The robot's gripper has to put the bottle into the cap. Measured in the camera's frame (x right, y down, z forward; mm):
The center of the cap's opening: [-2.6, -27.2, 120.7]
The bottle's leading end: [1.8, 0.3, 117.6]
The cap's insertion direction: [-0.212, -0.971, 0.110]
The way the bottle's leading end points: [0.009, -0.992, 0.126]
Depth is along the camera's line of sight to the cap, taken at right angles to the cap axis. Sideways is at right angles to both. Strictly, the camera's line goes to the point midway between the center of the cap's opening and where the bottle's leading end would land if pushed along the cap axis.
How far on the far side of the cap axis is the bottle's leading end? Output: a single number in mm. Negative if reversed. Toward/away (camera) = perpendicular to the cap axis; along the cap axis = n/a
-0.2
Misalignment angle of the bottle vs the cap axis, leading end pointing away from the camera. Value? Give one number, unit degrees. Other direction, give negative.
1
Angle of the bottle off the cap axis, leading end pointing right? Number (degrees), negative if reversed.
13
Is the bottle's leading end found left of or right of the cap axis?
left
